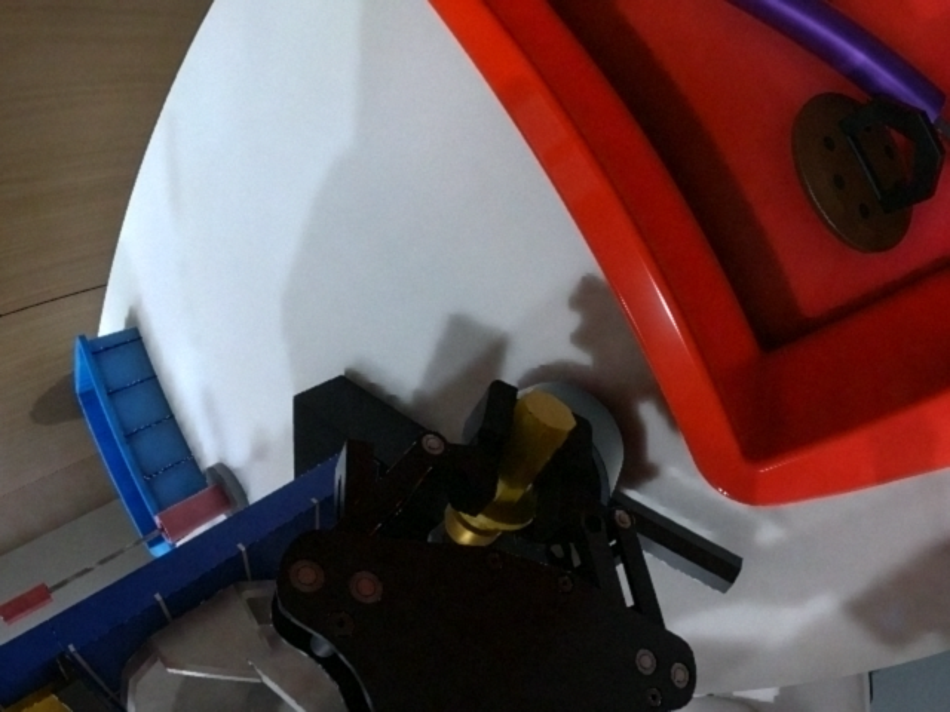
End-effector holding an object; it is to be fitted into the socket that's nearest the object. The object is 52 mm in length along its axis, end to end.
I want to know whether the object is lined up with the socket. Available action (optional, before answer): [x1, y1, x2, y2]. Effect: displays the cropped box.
[340, 330, 630, 620]
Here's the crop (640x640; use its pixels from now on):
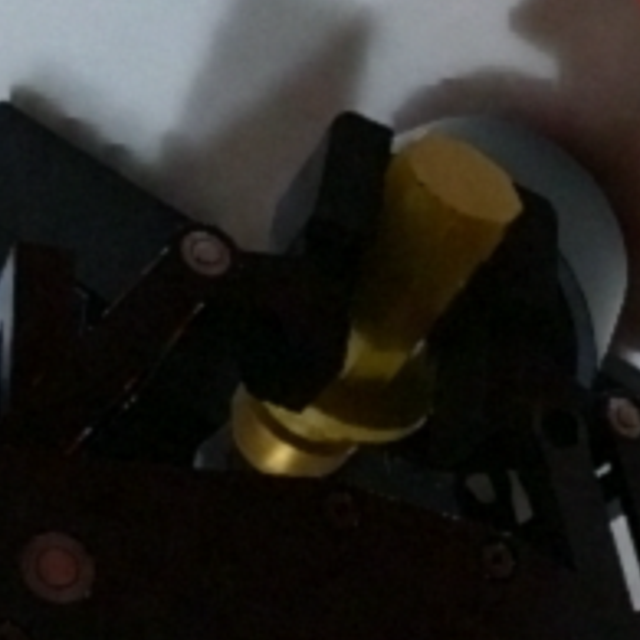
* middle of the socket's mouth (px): (300, 477)
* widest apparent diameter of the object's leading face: 111 px
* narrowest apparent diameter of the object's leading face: 78 px
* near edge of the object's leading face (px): (266, 479)
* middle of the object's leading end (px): (280, 440)
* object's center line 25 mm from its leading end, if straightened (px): (318, 315)
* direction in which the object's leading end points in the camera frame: [-0.42, 0.78, 0.46]
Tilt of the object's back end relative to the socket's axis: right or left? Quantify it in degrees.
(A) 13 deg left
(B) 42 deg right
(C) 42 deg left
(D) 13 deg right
D
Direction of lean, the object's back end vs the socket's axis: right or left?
right
